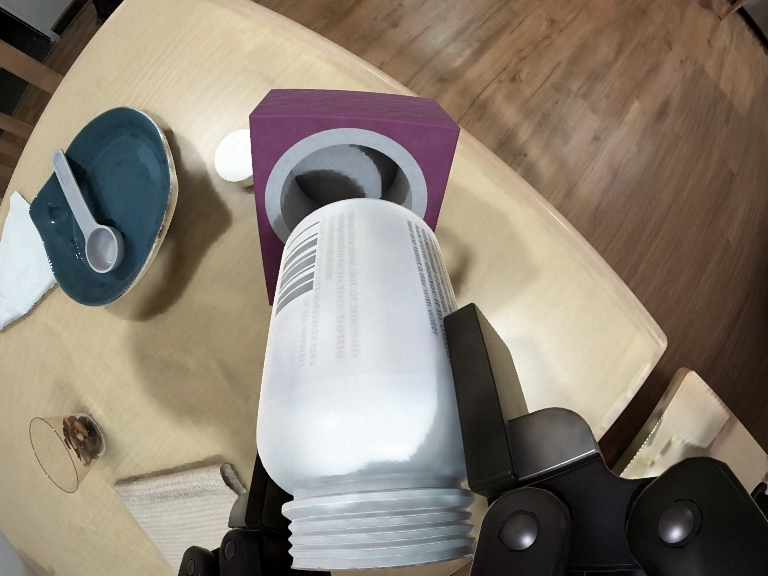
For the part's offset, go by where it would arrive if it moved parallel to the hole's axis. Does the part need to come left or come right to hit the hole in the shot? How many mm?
Left, 4.3 mm
